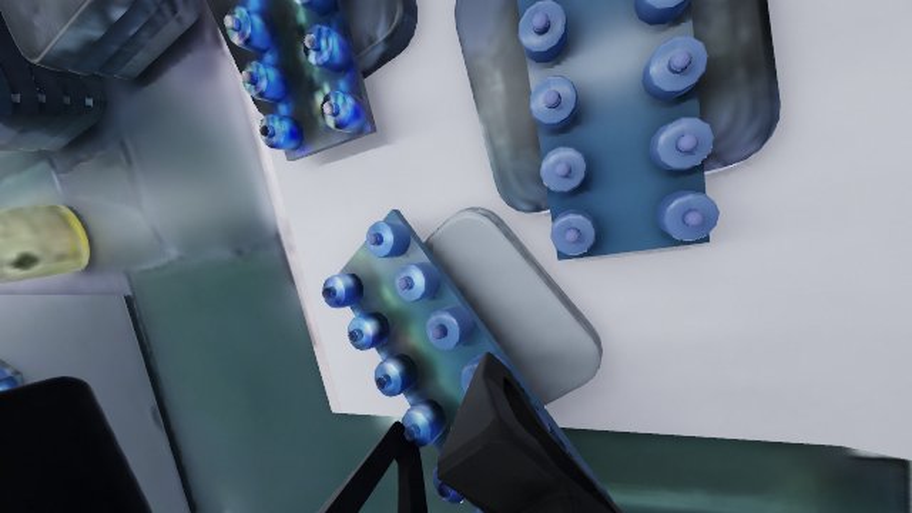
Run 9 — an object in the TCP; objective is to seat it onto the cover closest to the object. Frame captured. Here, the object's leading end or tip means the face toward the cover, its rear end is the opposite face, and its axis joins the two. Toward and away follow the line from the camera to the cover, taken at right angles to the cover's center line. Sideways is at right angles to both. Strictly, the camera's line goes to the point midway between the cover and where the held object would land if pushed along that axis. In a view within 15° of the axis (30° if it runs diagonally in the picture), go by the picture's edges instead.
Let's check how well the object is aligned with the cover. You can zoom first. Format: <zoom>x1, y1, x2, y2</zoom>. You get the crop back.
<zoom>300, 33, 780, 513</zoom>
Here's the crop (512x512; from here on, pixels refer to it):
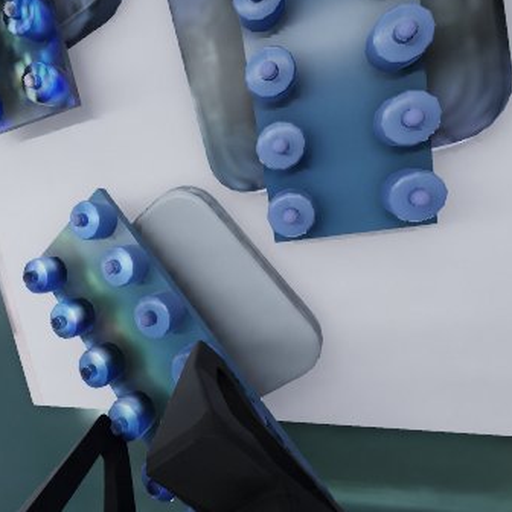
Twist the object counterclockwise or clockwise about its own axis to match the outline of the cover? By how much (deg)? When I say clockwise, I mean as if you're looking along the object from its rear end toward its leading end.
Clockwise, 3 deg
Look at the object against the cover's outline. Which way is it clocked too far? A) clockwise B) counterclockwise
B
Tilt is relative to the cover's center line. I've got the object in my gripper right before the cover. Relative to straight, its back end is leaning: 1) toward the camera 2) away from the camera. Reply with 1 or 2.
1
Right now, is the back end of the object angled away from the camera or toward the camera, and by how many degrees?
Toward the camera, 4 degrees
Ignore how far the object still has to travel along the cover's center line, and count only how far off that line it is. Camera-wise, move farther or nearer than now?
Nearer
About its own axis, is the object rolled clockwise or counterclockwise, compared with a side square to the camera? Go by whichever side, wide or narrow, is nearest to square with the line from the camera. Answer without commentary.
Counterclockwise
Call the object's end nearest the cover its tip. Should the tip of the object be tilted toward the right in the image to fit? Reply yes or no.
no
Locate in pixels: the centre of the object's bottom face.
(159, 356)
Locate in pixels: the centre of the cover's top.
(175, 325)
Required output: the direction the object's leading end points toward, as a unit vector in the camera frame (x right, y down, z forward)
[0.48, -0.04, 0.88]
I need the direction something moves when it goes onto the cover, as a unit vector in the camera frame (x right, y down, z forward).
[0.33, -0.23, 0.91]
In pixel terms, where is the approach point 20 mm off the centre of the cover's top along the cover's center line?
(163, 343)
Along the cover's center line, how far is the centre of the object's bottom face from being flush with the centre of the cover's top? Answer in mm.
24.5 mm
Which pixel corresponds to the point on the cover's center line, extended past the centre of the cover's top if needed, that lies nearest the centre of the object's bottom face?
(159, 348)
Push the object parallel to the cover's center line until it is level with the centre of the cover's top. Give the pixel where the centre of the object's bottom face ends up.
(174, 333)
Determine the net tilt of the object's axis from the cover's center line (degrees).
14 deg
